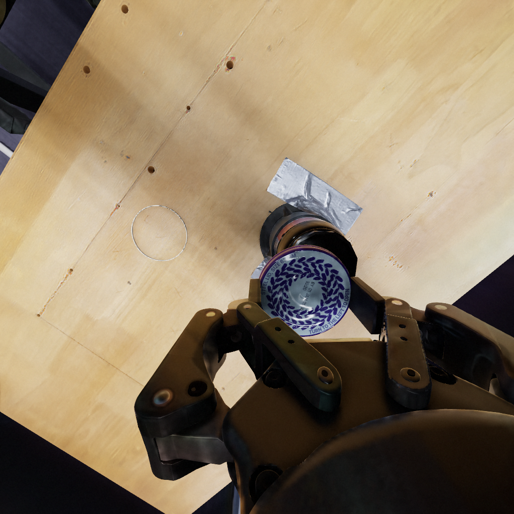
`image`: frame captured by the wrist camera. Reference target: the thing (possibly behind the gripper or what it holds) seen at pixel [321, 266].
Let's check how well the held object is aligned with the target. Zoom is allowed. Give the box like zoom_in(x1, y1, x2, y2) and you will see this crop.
zoom_in(200, 200, 380, 380)
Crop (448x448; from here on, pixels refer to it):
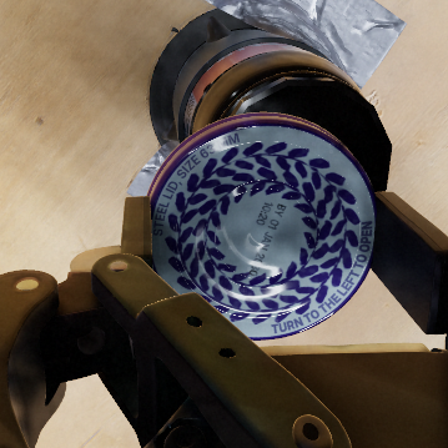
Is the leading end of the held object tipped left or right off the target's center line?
Left
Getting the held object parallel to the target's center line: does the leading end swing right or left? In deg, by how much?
2° right
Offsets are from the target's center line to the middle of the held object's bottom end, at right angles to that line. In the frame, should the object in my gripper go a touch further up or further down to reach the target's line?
up
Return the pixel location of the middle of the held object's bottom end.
(256, 225)
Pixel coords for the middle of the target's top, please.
(302, 165)
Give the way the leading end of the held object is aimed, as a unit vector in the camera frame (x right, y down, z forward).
[-0.01, -0.23, 0.97]
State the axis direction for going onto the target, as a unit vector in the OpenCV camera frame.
[0.03, -0.25, 0.97]
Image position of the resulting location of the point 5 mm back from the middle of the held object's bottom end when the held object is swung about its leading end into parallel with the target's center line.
(259, 232)
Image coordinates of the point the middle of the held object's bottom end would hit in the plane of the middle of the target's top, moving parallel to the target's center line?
(242, 192)
